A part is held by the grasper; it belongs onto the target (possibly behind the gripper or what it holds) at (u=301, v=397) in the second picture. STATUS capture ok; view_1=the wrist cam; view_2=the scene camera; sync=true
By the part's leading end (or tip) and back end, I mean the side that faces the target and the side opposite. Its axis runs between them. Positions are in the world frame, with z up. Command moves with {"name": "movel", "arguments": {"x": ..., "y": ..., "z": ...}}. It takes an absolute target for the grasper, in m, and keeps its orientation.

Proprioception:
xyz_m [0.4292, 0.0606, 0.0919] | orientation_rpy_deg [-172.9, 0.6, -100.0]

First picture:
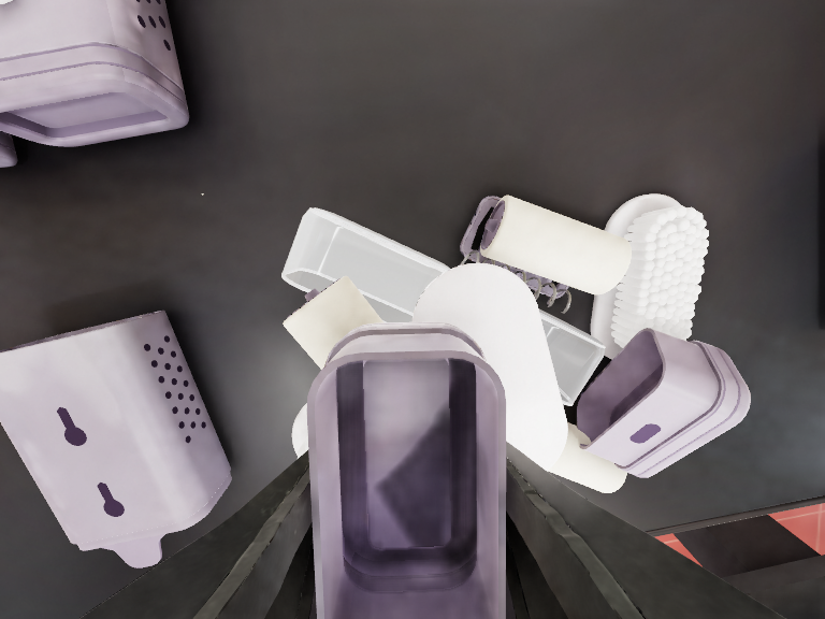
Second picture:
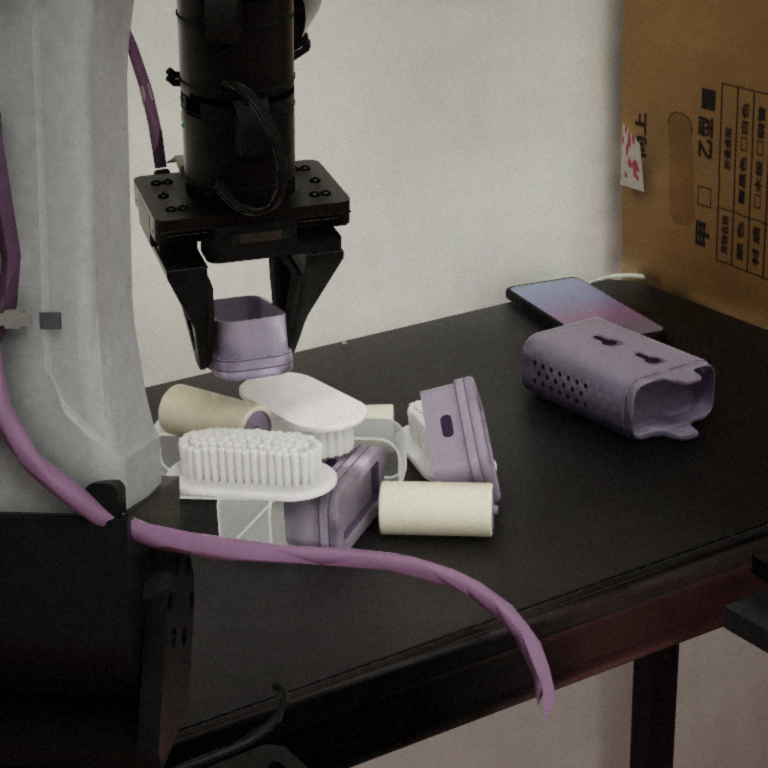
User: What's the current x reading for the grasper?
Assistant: 0.4292 m
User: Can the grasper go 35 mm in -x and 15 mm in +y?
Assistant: {"name": "movel", "arguments": {"x": 0.3942, "y": 0.0756, "z": 0.0919}}
